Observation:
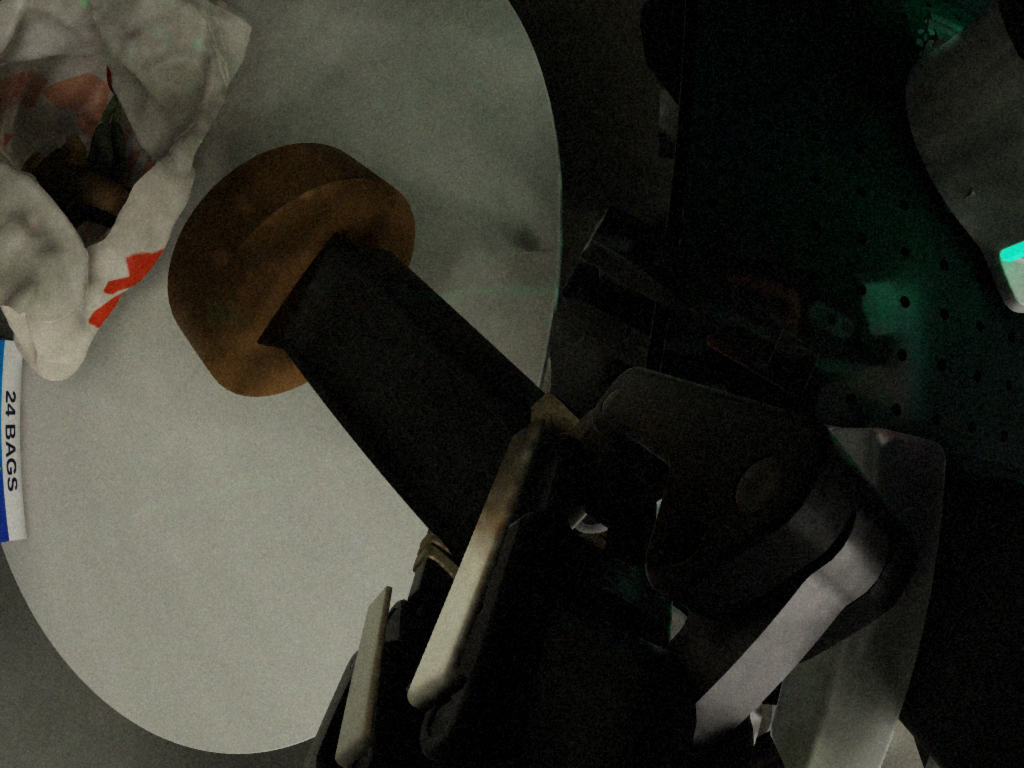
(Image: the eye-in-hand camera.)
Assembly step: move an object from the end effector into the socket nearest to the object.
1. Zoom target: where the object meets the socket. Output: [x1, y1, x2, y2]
[100, 110, 510, 520]
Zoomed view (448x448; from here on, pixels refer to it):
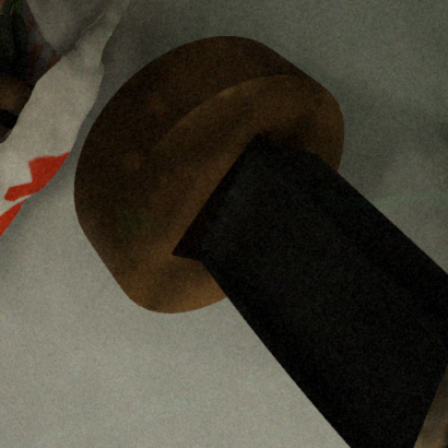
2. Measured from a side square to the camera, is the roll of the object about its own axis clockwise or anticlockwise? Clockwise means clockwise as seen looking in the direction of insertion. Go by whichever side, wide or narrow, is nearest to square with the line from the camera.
anticlockwise
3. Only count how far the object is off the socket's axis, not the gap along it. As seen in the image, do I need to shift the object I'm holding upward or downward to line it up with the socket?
downward
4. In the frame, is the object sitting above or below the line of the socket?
Above
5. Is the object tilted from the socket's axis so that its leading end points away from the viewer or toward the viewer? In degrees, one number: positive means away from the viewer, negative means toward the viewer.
5.5
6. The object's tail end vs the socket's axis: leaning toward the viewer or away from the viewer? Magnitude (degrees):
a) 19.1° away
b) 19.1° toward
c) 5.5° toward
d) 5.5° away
c
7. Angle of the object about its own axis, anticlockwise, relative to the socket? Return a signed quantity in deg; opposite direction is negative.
14.6
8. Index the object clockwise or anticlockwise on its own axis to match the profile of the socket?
clockwise
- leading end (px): x=252, y=199
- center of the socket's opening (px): x=239, y=205
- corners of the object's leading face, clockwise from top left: x=248, y=138, x=311, y=152, x=257, y=249, x=193, y=248
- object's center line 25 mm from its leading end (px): x=290, y=241
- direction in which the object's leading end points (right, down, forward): [-0.69, -0.65, 0.31]
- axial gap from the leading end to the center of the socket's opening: 2.1 mm
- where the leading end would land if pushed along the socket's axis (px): x=248, y=196
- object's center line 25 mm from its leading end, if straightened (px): x=295, y=240
